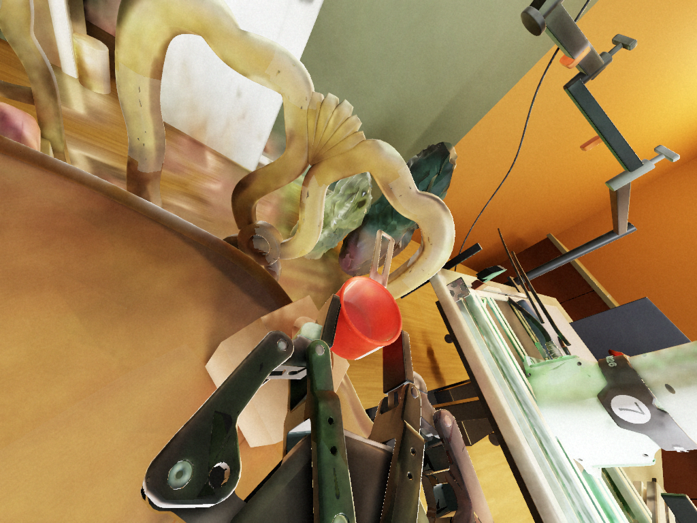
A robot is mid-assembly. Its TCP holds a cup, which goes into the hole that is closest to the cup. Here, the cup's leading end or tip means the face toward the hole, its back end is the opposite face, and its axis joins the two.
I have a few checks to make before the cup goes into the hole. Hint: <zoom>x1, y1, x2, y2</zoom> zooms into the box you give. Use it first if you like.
<zoom>250, 230, 430, 410</zoom>
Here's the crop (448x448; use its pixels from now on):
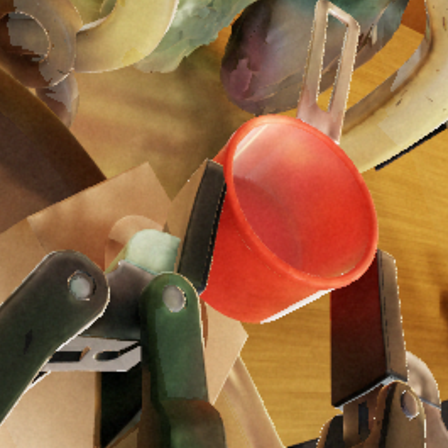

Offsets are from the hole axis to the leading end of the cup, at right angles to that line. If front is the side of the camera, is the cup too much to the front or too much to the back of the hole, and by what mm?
Too much to the back, 5.9 mm.

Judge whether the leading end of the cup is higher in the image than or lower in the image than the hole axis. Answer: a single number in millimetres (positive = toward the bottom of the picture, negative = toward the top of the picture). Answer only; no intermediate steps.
-0.3

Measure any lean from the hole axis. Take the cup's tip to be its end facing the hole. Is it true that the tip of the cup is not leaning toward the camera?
Yes

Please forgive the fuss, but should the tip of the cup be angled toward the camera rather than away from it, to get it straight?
Yes
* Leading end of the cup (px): (241, 242)
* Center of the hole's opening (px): (160, 288)
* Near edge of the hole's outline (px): (116, 312)
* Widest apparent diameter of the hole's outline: 166 px
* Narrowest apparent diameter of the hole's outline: 88 px
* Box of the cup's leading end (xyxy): [170, 173, 305, 324]
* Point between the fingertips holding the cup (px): (279, 219)
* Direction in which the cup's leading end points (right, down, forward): [-0.51, 0.58, 0.64]
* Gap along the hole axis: 29.6 mm
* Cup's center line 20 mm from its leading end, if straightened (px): (294, 214)
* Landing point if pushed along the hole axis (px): (168, 282)
